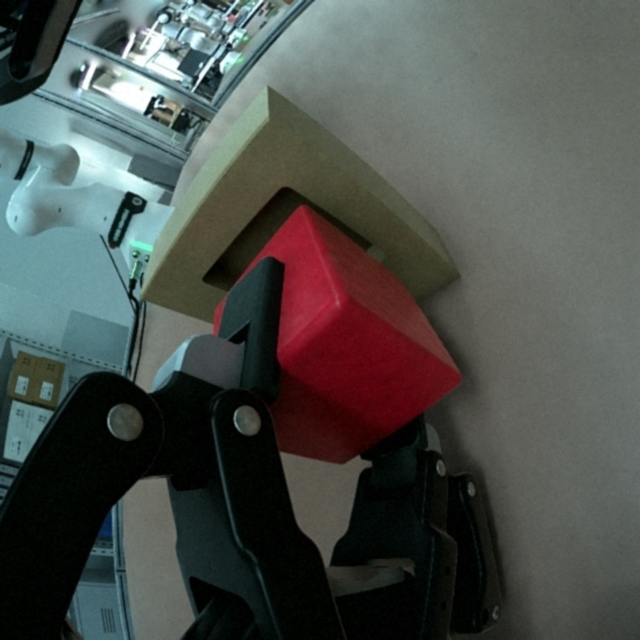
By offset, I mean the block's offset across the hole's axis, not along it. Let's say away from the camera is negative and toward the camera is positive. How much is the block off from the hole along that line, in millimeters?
-1 mm

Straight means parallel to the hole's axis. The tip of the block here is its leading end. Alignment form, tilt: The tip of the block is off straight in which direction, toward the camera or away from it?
The tip is off straight by 16° away from the camera.

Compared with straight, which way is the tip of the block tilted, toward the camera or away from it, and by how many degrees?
Away from the camera, 16°

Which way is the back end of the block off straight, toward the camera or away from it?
Toward the camera, by 16°.

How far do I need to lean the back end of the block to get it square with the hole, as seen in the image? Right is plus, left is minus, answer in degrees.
-4°

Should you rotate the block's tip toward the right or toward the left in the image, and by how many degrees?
Toward the right, 4°

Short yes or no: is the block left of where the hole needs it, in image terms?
No
